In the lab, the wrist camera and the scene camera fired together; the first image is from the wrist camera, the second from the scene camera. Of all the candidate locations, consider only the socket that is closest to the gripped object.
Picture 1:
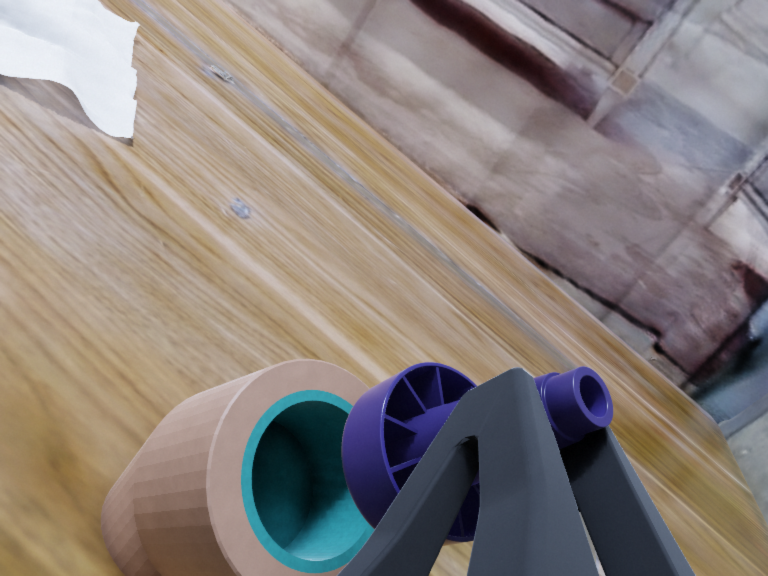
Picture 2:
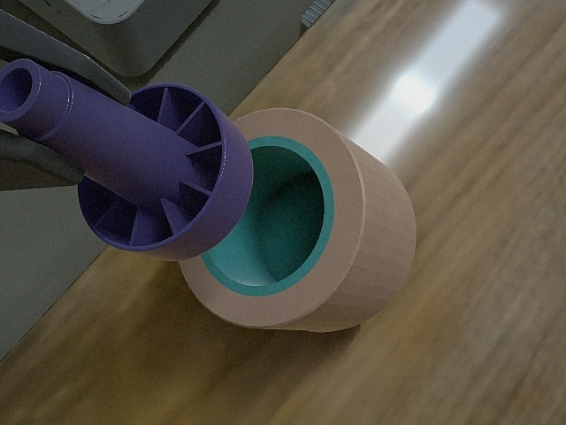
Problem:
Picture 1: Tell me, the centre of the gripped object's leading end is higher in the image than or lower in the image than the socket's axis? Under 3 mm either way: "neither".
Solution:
neither
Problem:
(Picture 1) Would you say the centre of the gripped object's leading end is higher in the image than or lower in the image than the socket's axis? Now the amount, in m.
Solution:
0.0004 m higher
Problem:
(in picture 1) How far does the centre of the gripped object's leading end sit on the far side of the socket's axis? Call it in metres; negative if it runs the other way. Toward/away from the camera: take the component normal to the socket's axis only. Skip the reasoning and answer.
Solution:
-0.0006
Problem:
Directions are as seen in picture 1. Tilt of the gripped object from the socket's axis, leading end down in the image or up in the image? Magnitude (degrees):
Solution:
7° down
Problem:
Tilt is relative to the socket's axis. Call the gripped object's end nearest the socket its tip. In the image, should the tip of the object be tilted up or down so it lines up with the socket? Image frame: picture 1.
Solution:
up
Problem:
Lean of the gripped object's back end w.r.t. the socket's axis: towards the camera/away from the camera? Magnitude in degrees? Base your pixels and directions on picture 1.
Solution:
1° towards
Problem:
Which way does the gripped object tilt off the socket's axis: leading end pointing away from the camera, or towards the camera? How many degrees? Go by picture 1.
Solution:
1° away
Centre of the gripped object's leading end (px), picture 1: [402, 464]
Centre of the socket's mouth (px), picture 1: [319, 477]
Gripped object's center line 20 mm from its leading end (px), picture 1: [467, 441]
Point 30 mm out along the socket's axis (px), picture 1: [399, 466]
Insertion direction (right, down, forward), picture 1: [-0.66, 0.28, 0.70]
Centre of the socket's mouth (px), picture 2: [260, 214]
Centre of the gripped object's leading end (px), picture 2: [187, 186]
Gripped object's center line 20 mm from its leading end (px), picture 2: [133, 156]
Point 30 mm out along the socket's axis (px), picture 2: [191, 190]
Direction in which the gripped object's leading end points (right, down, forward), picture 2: [0.39, 0.25, 0.89]
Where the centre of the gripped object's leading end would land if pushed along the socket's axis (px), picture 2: [260, 212]
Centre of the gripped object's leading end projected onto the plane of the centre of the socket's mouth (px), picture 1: [317, 476]
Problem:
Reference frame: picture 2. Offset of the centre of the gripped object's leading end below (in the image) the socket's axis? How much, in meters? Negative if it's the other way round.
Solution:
-0.0007
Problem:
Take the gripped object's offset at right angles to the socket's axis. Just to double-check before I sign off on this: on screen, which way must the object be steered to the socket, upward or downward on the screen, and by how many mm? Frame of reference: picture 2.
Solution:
Downward, 0.7 mm
